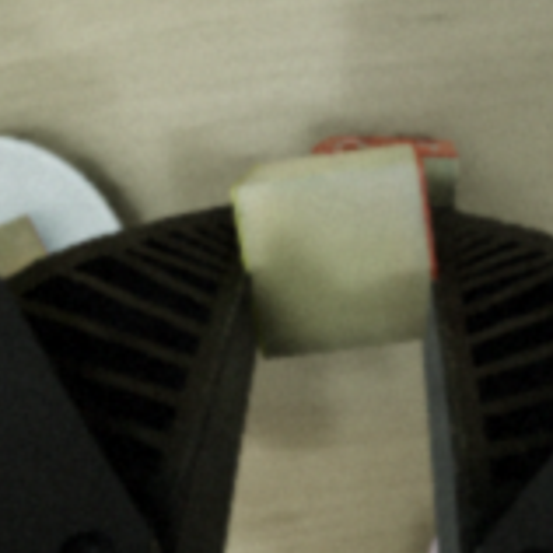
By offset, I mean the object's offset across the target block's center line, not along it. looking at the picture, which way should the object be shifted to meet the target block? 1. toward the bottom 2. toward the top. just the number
1

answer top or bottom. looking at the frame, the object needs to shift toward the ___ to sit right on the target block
bottom

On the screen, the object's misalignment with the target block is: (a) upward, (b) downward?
(a) upward

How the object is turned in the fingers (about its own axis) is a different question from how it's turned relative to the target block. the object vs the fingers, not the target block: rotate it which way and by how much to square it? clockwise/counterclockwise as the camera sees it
clockwise, 9.3°

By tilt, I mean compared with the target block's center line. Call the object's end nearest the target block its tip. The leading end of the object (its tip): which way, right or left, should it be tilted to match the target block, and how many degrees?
Right, 3.2°

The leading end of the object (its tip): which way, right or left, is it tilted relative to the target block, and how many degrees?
Left, 3.2°

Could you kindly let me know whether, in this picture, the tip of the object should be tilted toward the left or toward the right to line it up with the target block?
The tip should be tilted toward the right.

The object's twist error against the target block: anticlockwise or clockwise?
The twist error is anticlockwise.

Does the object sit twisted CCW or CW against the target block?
It sits twisted 9.1° CCW.

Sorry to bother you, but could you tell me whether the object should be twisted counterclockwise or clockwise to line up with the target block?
Clockwise

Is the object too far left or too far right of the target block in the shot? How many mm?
Left, 6.6 mm
